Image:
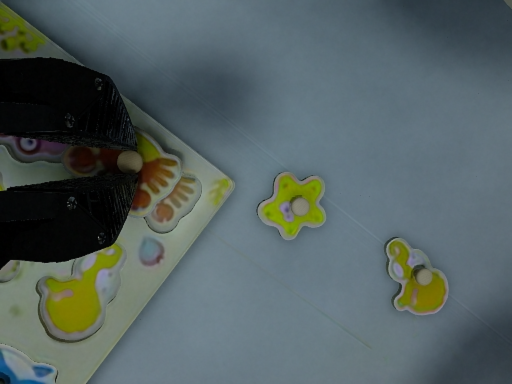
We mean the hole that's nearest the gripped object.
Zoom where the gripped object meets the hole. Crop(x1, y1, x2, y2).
crop(30, 40, 270, 280)
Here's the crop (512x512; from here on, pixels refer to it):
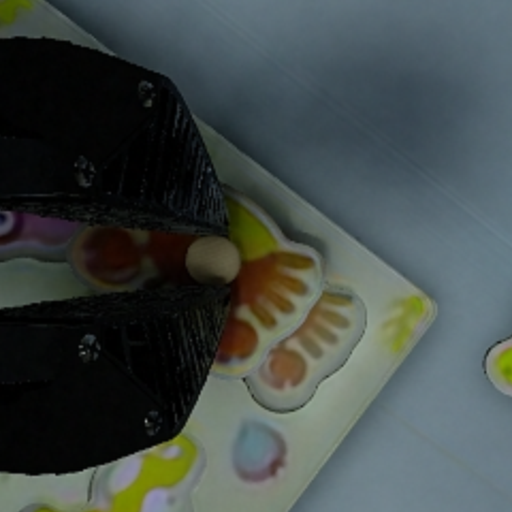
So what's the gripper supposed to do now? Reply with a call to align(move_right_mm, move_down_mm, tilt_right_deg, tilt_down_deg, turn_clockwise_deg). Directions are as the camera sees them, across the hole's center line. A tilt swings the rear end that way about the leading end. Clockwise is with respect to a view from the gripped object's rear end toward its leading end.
align(11.3, 15.0, -11, 0, -1)
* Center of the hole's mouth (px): (256, 312)
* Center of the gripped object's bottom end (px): (202, 264)
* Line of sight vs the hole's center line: 7°
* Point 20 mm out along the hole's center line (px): (250, 318)
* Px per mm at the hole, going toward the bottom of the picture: 3.3
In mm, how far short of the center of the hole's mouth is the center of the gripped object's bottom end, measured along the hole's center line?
Can't tell exactly from nearly end-on: roughly 4 to 30 mm. A side view would settle it.
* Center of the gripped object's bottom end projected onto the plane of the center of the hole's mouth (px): (215, 262)
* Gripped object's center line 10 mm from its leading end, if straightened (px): (196, 265)
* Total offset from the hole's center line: 18.7 mm
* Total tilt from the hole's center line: 11°
